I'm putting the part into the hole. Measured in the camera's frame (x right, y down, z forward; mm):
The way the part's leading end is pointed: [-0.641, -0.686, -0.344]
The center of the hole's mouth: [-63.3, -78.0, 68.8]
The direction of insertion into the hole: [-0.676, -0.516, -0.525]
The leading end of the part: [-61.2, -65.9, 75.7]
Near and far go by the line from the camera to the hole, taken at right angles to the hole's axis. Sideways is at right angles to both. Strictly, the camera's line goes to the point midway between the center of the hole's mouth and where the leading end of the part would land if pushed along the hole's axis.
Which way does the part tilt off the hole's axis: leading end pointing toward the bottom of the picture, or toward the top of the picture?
Up

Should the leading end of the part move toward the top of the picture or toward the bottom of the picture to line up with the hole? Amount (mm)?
8.4 mm up

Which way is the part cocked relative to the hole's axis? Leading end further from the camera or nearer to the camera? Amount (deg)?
13° further
